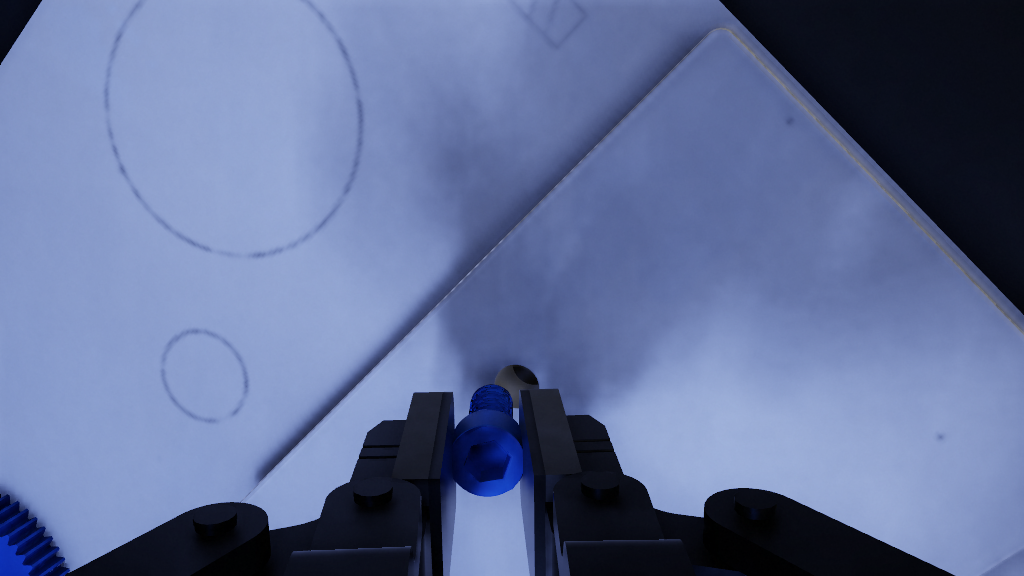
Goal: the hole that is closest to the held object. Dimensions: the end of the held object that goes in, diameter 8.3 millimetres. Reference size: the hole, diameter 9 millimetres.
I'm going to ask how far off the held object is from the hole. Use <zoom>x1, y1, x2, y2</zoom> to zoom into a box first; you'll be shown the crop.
<zoom>420, 320, 590, 490</zoom>
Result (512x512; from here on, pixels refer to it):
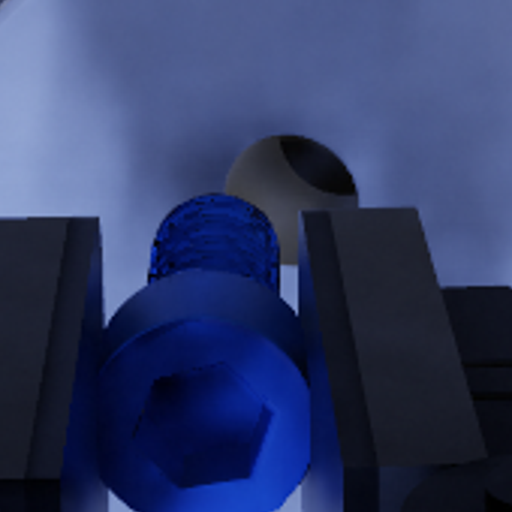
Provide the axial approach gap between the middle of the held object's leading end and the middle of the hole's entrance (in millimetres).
3.8
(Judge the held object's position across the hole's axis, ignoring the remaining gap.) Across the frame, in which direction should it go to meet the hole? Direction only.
right
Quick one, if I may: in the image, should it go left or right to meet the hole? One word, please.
right
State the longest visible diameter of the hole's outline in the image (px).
136
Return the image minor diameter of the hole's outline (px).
122
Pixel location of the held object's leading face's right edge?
(280, 252)
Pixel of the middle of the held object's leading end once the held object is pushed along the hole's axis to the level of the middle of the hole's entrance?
(231, 231)
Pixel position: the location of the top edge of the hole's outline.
(291, 136)
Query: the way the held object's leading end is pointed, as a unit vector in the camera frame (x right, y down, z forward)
[0.01, -0.22, 0.97]
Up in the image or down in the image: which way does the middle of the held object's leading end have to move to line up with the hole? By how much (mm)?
2.5 mm up
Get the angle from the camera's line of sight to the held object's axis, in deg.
20
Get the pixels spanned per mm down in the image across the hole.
14.3
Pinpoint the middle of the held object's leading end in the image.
(216, 251)
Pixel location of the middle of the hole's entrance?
(291, 201)
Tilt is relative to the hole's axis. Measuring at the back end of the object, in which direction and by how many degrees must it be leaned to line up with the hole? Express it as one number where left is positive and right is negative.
+14°
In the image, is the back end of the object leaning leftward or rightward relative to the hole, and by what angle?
Rightward, 14°
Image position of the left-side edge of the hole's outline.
(225, 195)
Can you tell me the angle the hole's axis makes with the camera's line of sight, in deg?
25
